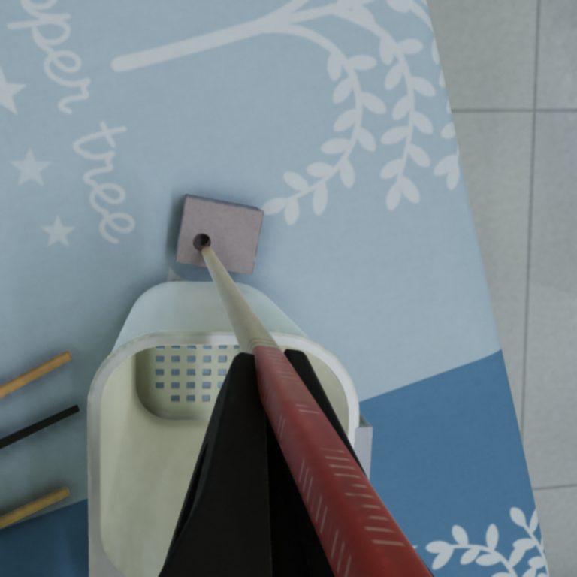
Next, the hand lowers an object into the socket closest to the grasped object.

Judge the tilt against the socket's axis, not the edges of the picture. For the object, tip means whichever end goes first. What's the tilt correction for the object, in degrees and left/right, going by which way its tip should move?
2° right
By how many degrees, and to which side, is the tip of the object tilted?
2° to the left
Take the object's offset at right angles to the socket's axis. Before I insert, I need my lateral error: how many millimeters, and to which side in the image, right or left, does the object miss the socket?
2 mm, right
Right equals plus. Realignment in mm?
-2 mm
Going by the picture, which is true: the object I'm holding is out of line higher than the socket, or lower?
lower
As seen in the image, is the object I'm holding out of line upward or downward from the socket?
downward
